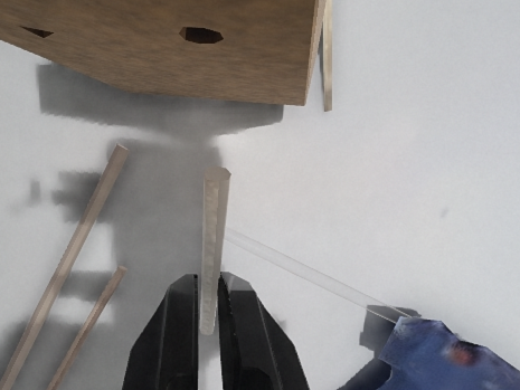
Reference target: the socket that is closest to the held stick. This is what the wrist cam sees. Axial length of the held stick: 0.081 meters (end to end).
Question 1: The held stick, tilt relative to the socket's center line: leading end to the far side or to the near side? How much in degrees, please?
Near side, 29.2°

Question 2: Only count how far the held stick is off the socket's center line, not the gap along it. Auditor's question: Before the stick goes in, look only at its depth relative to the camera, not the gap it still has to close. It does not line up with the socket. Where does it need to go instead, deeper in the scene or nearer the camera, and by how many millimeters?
Nearer the camera, 10.0 mm

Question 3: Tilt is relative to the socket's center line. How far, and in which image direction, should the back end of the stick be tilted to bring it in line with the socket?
4.5° to the left

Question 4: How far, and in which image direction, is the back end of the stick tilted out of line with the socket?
4.5° to the right

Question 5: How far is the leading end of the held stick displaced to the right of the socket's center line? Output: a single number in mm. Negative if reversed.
6.8

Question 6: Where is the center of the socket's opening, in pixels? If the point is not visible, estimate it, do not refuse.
(200, 36)

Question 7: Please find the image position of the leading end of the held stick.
(217, 173)

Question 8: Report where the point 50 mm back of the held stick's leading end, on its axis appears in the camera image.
(209, 291)

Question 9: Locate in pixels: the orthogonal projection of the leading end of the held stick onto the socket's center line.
(187, 173)

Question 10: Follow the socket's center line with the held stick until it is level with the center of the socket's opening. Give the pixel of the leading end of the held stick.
(233, 57)

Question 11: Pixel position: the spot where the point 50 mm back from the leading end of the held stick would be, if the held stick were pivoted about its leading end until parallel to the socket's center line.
(194, 344)

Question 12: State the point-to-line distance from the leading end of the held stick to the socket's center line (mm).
12.1 mm
